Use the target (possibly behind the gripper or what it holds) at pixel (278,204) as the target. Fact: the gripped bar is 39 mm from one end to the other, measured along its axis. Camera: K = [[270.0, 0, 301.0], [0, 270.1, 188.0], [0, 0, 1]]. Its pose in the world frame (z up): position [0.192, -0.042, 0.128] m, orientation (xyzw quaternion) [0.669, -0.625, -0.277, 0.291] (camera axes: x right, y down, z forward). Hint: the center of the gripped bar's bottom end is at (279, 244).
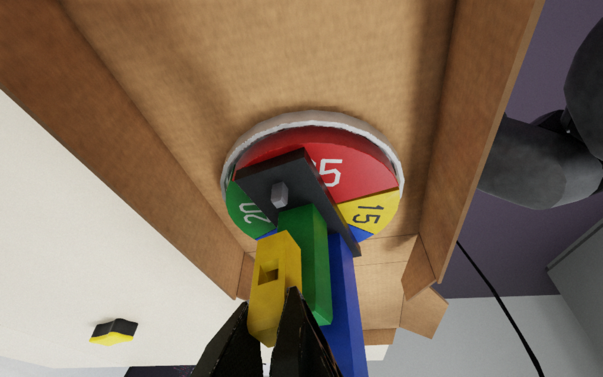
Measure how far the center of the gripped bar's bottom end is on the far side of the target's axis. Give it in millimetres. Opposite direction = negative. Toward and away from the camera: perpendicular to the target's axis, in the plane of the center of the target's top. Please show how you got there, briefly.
Leading end at (279, 244), target at (278, 204)
Gap along the axis ≈ 23.6 mm
Pushed straight on, it lands at (282, 202)
Its miss has a component of 2.3 px toward the camera
Scale that way ≈ 1.27 px/mm
Offset = 2.3 / 1.27 = 1.8 mm
So: -1.8
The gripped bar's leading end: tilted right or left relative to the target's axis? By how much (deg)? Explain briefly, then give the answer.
Leading end at (279, 244)
30 mm back along its center line: (276, 310)
If it were straight, that would be at (274, 317)
The difference has a component of 1.1 px right
At about 2.83 px/mm, that's 1.1 / 2.83 = 0.4 mm
Its rear end leans asin(0.4 / 30) = 1° that way, so its leading end points left
So: 1° left
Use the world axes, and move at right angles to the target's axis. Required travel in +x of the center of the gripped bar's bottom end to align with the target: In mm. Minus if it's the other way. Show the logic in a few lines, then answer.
Move right ≈ -1.7 mm, along [-0.04, -1.00, 0.00]
Move away from the camera ≈ 1.8 mm, along [-1.00, 0.04, 0.00]
x: -1.7 × -0.04 + 1.8 × -1.0 = -1.7 mm
So: -1.7
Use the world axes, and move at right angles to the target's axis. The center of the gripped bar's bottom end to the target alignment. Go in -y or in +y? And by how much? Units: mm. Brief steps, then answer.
Move right ≈ -1.7 mm, along [-0.04, -1.00, 0.00]
Move away from the camera ≈ 1.8 mm, along [-1.00, 0.04, 0.00]
y: -1.7 × -1.0 + 1.8 × 0.04 = 1.8 mm
So: 1.8 mm +y
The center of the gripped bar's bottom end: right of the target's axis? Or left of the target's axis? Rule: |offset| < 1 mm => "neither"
Right
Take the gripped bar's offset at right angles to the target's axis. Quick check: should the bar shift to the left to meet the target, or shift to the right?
It should shift to the left.
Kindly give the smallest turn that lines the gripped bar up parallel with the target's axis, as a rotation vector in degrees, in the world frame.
[-1, -10, 0]
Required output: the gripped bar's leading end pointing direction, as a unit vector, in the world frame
[-0.18, 0.02, -0.98]
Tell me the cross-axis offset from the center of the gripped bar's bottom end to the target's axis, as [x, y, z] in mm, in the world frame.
[-1.7, 1.8, 0.0]
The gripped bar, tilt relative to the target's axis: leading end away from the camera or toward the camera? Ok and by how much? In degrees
10° away
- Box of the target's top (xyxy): [270, 199, 286, 209]
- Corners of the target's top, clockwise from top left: (270, 202), (281, 199), (286, 206), (276, 209)
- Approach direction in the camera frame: [0.01, -0.74, 0.68]
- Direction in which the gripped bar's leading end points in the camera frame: [-0.02, -0.61, 0.80]
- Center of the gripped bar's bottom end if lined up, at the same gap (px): (275, 246)
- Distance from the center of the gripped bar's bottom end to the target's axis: 2.5 mm
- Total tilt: 10°
